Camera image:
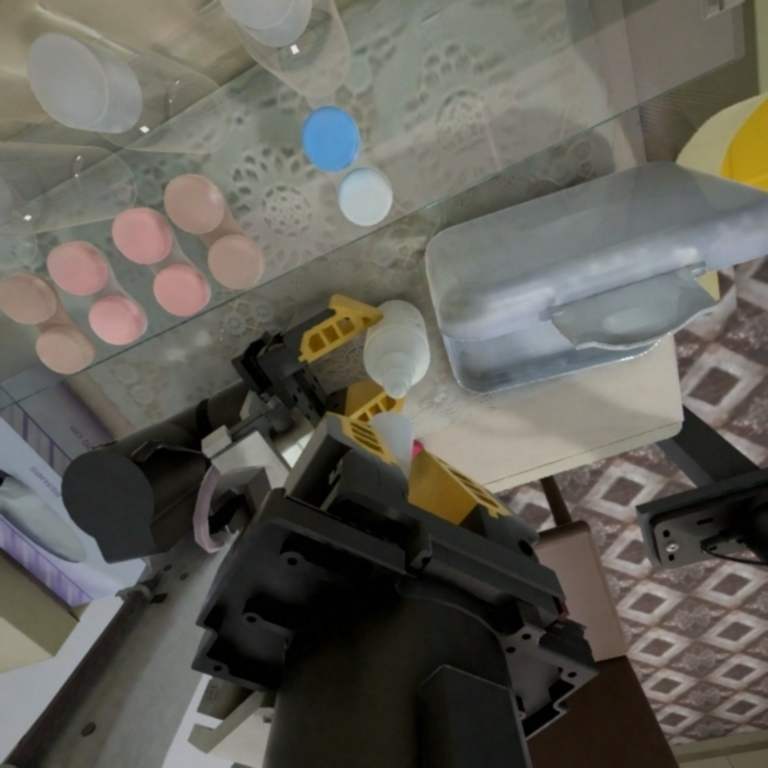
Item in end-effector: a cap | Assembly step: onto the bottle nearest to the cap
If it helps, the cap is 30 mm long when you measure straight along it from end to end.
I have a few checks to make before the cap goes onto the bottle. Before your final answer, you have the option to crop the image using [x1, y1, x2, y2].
[320, 360, 430, 470]
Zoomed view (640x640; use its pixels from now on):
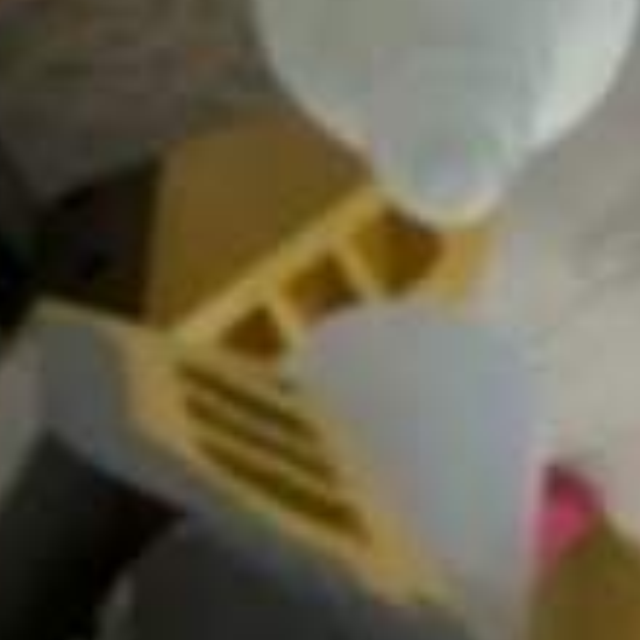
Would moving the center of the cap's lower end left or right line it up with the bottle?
Right
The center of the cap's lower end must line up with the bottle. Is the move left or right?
Right
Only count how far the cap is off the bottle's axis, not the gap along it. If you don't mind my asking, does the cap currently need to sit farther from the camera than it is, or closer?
closer
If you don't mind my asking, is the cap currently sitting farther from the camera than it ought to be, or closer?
farther
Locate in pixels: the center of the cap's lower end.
[408, 414]
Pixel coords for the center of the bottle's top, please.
[445, 198]
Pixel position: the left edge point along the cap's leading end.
[265, 410]
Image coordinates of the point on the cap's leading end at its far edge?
[409, 525]
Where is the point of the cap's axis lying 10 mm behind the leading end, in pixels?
[403, 487]
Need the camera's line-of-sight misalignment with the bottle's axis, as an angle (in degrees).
29°
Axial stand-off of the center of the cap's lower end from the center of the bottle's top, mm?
30.1 mm
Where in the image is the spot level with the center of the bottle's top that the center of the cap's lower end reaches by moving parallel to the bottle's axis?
[410, 241]
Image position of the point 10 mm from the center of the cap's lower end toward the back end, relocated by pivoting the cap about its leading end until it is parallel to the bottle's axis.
[407, 481]
